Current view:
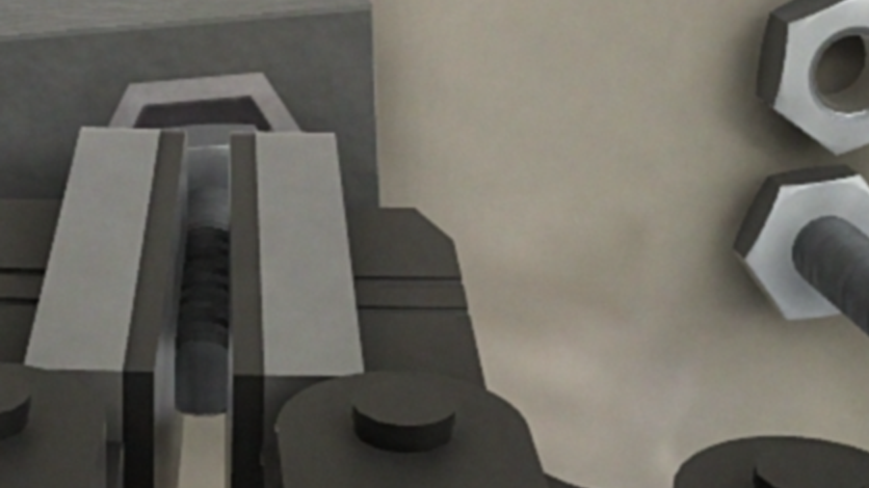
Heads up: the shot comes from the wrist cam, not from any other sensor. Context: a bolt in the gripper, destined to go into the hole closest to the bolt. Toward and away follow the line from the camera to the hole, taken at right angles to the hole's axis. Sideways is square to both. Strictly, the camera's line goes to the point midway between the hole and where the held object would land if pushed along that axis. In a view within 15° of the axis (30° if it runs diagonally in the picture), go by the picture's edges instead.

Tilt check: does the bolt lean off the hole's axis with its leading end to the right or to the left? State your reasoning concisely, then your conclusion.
Leading end at [210, 200]
20 mm back along its center line: [204, 329]
If it were straight, that would be at [253, 293]
The difference has a component of 59.4 px to the left
At about 16.02 px/mm, that's 59.4 / 16.02 = 3.7 mm
Its back end leans asin(3.7 / 20) = 11° that way, so its leading end points to the right
Final answer: right
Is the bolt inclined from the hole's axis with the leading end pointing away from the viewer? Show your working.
Leading end at [210, 200]
20 mm back along its center line: [204, 329]
If it were straight, that would be at [253, 293]
The difference has a component of 14.3 px away from the viewer
At about 14.95 px/mm, that's 14.3 / 14.95 = 1.0 mm
Its back end leans asin(1.0 / 20) = 3° that way, so its leading end points toward the viewer
Final answer: no
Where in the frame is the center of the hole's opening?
[202, 191]
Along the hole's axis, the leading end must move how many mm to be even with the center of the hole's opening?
2.3 mm
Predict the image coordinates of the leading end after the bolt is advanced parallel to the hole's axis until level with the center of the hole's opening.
[206, 191]
